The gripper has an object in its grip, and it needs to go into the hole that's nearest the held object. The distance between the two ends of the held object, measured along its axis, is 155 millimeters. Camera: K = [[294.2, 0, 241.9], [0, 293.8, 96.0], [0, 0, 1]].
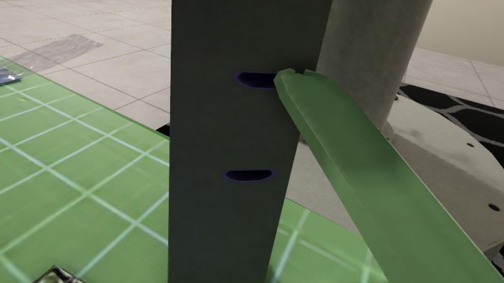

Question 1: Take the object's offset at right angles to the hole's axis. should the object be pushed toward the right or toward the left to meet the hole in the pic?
toward the left

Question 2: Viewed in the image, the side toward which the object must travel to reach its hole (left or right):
Left

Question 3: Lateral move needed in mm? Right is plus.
-3.4 mm

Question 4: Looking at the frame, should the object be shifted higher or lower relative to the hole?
Lower

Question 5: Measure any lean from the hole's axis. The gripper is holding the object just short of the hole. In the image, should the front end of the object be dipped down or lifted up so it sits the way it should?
down
